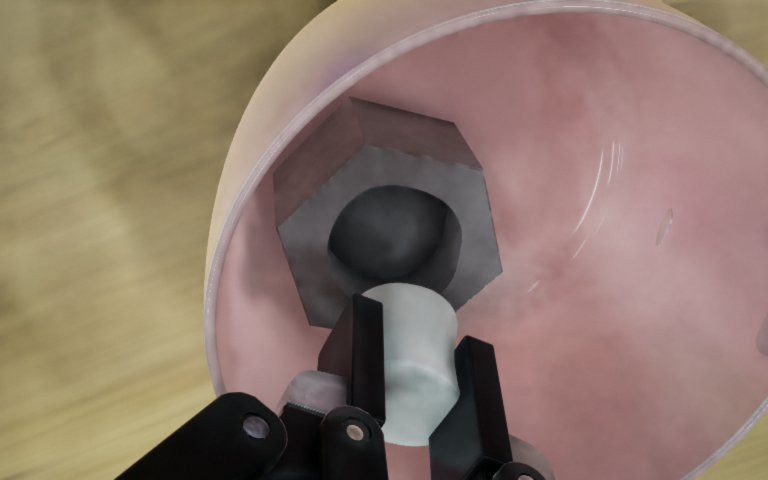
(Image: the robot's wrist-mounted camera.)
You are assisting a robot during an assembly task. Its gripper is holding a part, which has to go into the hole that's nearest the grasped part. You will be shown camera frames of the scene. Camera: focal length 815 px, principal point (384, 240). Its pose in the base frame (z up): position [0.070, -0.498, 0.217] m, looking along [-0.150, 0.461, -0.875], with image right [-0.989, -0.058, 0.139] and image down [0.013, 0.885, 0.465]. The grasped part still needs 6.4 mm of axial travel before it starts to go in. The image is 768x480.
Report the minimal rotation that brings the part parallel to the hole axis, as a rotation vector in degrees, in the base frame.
[11, -9, 0]

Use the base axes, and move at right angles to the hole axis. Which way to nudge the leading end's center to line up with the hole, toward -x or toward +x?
+x

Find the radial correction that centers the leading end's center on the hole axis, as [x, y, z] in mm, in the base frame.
[1.6, -16.6, 0.0]

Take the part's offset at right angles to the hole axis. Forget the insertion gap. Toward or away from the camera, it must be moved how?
Toward the camera

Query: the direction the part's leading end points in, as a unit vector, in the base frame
[-0.16, -0.19, -0.97]

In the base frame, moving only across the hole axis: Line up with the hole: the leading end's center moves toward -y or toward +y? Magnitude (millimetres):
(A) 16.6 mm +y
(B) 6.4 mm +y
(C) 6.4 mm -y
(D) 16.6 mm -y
D

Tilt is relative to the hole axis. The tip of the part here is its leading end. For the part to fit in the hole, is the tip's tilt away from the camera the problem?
No
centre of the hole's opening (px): (393, 250)
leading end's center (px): (399, 321)
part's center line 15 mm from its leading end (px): (398, 365)
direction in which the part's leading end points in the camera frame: [0.03, -0.62, 0.78]
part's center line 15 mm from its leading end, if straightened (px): (409, 356)
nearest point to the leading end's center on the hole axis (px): (397, 263)
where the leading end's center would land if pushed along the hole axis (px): (395, 307)
